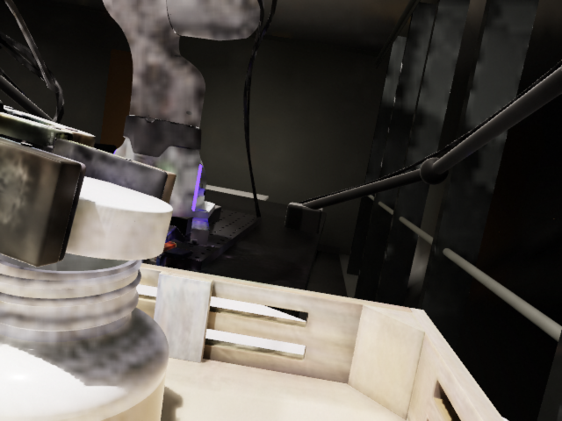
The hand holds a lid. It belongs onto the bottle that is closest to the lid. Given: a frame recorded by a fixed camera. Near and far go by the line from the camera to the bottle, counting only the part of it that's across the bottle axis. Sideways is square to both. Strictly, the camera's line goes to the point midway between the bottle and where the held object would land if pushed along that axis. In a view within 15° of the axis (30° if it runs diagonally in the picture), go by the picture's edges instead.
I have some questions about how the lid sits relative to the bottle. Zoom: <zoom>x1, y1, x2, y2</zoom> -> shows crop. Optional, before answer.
<zoom>0, 80, 310, 390</zoom>
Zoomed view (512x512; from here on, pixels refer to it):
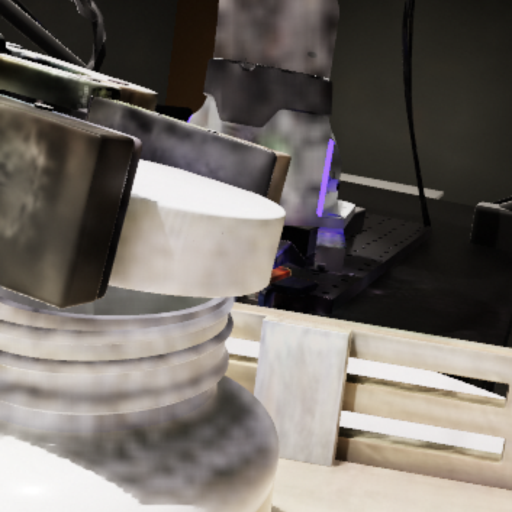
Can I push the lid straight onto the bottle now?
No. Swing the lid's top 8° left, pivoting on its leading end. Shift the lid 2.7 mm left and 2.3 mm away from the camera. Then guide it straight on.
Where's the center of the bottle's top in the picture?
(114, 283)
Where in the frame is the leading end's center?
(136, 253)
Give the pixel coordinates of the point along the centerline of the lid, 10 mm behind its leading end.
(153, 189)
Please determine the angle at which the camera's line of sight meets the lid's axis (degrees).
76°
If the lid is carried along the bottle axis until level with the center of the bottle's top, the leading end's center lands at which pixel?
(133, 288)
